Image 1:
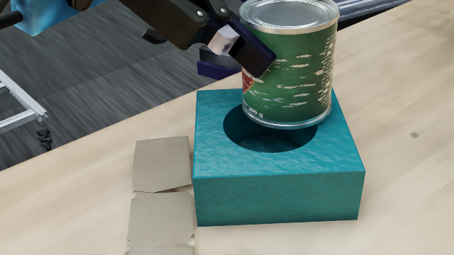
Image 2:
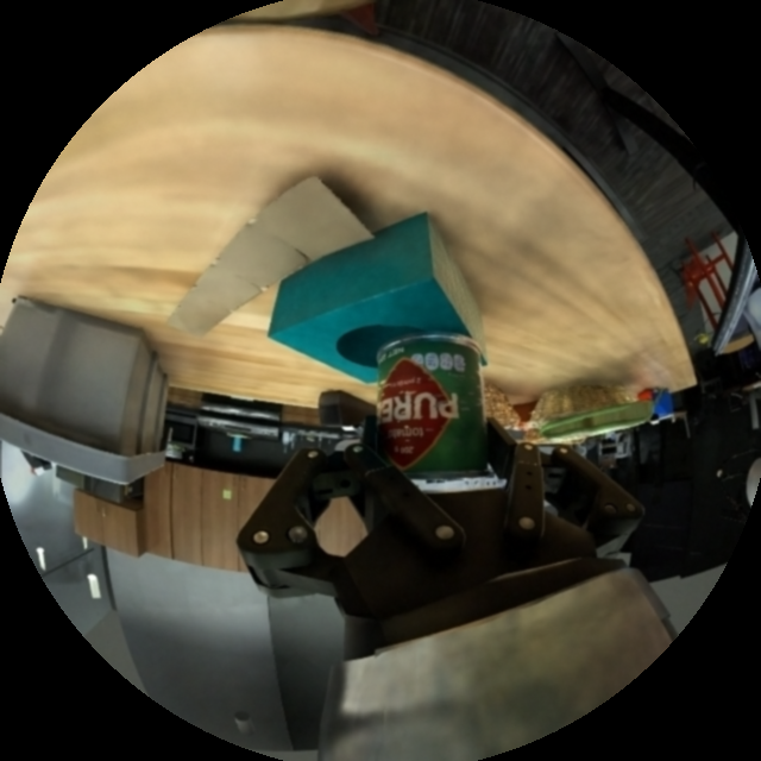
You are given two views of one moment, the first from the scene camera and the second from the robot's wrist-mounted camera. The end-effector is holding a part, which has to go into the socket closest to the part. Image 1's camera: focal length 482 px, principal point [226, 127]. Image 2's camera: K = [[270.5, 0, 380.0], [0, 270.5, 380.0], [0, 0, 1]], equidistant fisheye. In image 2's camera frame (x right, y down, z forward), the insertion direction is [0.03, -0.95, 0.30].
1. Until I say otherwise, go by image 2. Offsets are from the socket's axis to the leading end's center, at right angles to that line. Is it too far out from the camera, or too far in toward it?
Too far out from the camera, 3.6 mm.
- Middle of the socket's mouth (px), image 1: [269, 123]
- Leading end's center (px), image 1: [286, 104]
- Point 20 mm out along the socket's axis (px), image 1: [270, 100]
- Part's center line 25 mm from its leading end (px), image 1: [286, 75]
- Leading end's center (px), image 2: [429, 355]
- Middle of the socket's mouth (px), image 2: [389, 350]
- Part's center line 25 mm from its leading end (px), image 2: [430, 393]
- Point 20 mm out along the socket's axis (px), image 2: [389, 380]
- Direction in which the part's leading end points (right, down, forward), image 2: [0.03, -0.95, 0.32]
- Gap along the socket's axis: 2.1 mm
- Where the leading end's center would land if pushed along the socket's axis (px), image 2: [429, 352]
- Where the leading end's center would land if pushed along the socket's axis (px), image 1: [286, 106]
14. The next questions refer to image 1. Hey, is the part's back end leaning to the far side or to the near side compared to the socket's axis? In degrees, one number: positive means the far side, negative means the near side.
1
